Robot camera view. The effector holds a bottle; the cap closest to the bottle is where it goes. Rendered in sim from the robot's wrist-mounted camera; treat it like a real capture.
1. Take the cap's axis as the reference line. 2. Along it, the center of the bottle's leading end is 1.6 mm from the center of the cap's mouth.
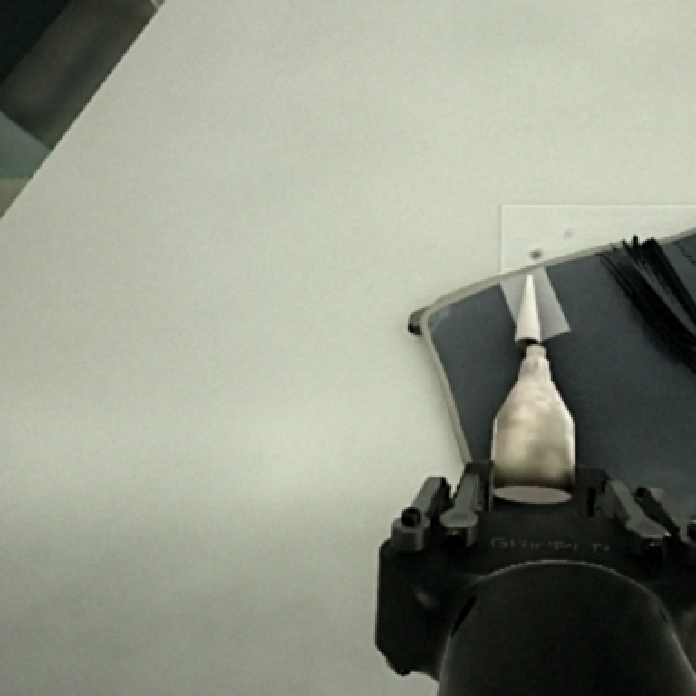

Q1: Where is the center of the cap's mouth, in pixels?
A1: [527, 343]
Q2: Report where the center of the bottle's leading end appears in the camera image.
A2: [535, 350]
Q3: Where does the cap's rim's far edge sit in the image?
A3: [527, 348]
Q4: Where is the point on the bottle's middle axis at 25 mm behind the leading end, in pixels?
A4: [534, 386]
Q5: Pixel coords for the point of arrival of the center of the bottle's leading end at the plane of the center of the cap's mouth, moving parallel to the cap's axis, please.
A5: [535, 347]
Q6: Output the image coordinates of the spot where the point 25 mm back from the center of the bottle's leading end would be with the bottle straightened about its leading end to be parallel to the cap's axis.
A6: [534, 387]
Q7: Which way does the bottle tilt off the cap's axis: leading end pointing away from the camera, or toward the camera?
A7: Away
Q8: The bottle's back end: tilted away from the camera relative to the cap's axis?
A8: No
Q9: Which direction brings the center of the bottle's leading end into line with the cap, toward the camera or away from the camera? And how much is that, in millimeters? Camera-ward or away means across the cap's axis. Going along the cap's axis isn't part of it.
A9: Unclear from this view: probably between 10.0 mm toward and 0.0 mm. I'd look again from closer, or from another side.
